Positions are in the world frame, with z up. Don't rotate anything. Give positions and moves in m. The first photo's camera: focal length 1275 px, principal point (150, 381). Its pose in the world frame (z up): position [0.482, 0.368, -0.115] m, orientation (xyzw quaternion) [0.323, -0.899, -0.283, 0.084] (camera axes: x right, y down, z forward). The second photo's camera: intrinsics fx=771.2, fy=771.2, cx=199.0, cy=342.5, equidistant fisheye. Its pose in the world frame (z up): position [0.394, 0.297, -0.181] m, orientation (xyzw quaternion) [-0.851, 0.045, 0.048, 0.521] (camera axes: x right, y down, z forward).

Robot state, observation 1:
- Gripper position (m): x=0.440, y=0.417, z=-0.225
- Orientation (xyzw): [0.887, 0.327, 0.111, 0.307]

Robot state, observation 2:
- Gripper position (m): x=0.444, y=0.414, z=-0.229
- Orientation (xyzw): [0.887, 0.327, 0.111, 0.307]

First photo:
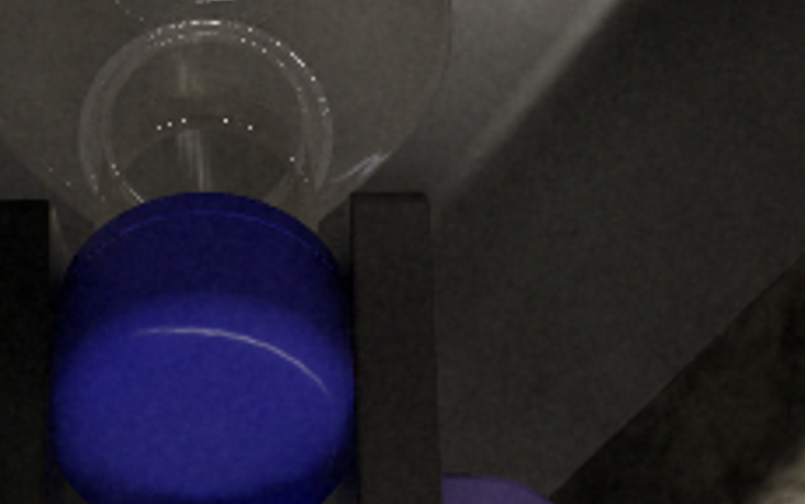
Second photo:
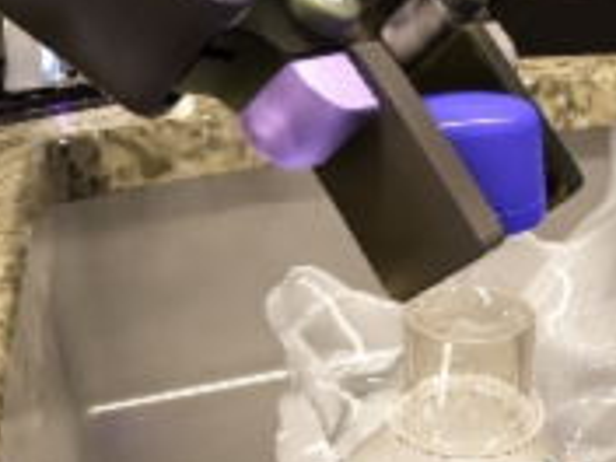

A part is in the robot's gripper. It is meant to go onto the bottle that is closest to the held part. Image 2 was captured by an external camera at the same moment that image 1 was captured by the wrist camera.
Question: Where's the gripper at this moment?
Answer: x=0.444, y=0.414, z=-0.229
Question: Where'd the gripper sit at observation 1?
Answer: x=0.440, y=0.417, z=-0.225
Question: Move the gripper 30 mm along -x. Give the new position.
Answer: x=0.414, y=0.414, z=-0.229
